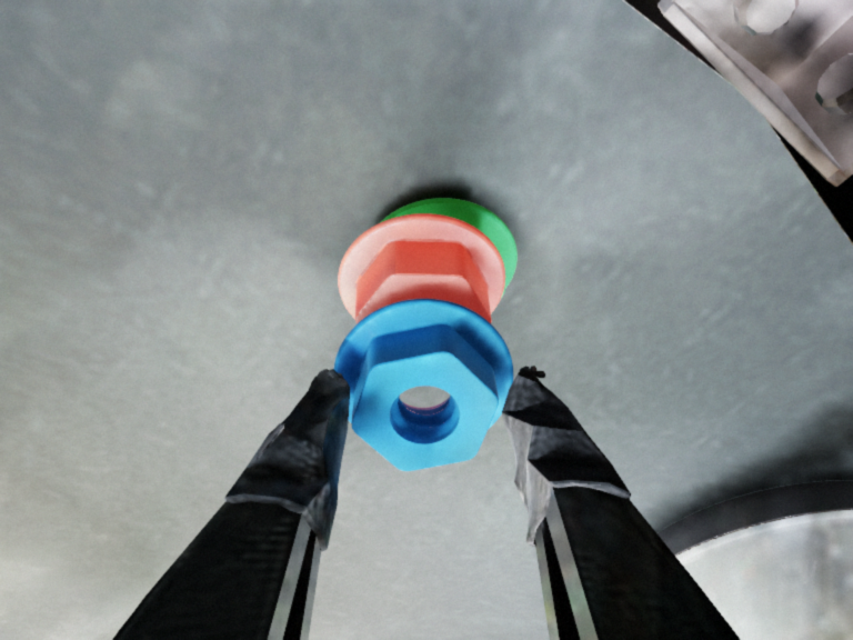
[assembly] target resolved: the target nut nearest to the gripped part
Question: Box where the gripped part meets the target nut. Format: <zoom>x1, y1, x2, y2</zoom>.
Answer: <zoom>340, 220, 620, 500</zoom>
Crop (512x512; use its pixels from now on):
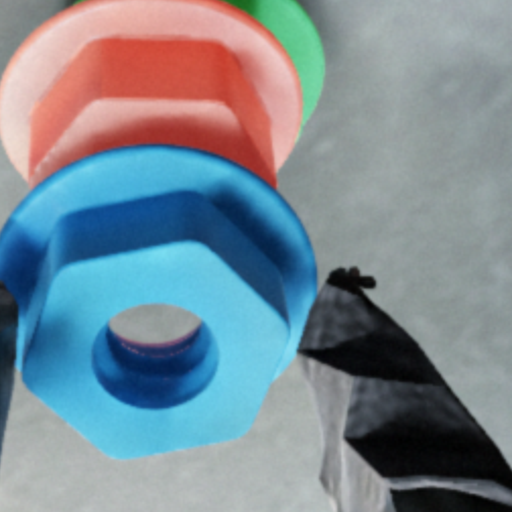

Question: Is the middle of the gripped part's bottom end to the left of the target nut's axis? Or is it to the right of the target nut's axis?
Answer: left

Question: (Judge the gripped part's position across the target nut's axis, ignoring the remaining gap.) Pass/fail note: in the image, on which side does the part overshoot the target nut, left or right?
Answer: Left
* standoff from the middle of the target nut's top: 8.7 mm
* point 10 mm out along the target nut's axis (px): (157, 257)

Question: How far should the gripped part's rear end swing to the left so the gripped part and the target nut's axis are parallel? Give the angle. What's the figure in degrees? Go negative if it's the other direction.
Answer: 0
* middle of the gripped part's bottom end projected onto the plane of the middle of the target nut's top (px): (149, 226)

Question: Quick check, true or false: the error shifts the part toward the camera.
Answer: False

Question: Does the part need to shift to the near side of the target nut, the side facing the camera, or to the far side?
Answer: near
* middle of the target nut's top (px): (153, 188)

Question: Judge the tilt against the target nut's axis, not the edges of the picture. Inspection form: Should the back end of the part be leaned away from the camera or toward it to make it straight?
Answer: The back end should be leaned 17° away from the camera.

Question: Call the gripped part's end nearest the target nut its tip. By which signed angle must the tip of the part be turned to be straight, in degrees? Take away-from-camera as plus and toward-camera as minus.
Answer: -17°
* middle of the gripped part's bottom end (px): (152, 286)
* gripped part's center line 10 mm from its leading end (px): (154, 340)
